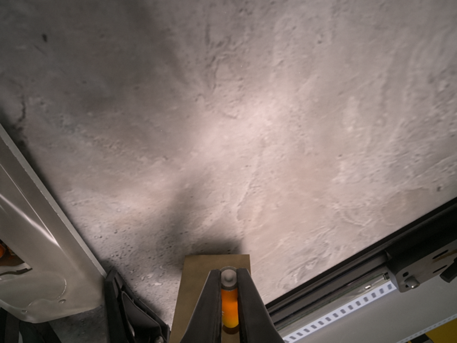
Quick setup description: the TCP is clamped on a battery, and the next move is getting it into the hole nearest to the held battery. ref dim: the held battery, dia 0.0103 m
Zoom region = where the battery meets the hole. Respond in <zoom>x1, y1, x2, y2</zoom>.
<zoom>190, 243, 290, 343</zoom>
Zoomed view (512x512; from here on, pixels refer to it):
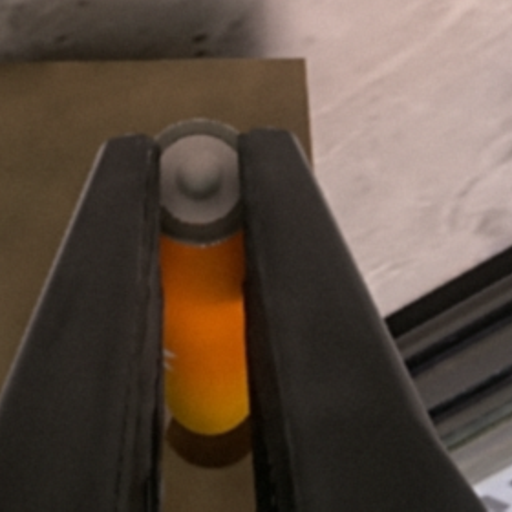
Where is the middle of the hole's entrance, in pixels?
(212, 402)
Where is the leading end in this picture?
(210, 379)
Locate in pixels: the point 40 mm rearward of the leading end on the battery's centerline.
(200, 196)
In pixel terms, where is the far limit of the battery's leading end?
(205, 325)
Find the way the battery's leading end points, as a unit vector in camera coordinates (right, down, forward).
[0.03, 0.78, 0.62]
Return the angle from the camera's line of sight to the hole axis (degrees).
21 deg
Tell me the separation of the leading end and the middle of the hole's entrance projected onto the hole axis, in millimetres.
4 mm
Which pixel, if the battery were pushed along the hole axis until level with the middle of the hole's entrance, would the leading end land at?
(211, 397)
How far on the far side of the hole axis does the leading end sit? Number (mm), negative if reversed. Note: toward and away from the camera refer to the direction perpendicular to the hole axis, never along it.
+1
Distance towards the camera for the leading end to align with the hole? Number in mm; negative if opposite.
+1
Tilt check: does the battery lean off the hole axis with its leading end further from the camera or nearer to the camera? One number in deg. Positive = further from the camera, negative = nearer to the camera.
+3
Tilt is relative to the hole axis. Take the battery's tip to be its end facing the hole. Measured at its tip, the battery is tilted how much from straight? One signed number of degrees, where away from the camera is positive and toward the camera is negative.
+3°
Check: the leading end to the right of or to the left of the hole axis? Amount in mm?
0 mm
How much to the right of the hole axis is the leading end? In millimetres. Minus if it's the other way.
0
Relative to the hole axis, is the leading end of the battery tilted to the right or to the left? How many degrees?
Left, 1 deg
